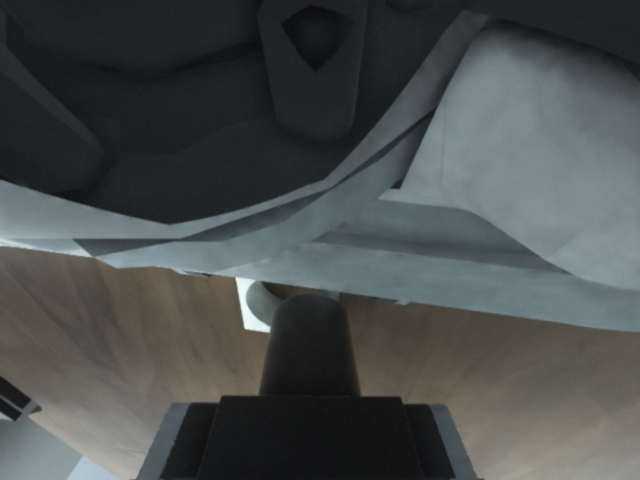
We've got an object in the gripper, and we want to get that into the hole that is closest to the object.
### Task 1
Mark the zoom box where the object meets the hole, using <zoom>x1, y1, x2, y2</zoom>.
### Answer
<zoom>140, 190, 430, 480</zoom>
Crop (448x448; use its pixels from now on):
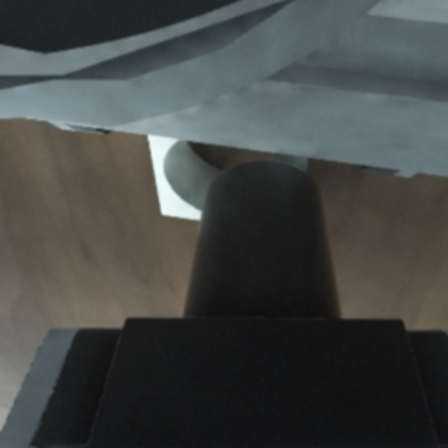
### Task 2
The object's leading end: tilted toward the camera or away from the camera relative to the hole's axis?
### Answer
away
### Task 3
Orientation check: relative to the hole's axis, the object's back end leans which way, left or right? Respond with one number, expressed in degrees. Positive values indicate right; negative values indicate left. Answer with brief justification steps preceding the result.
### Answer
Leading end at [264, 205]
50 mm back along its center line: [261, 399]
If it were straight, that would be at [224, 409]
The difference has a component of 31.7 px right
At about 5.01 px/mm, that's 31.7 / 5.01 = 6.3 mm
Its back end leans asin(6.3 / 50) = 7° that way, so its leading end points left
Answer: 7
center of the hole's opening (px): [227, 180]
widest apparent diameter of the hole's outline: 131 px
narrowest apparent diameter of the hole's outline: 84 px
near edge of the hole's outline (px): [236, 134]
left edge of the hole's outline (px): [163, 164]
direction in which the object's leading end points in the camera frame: [-0.02, -0.49, 0.87]
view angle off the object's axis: 47°
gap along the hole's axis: 6.3 mm
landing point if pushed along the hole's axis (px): [267, 188]
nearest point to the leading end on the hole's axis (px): [222, 196]
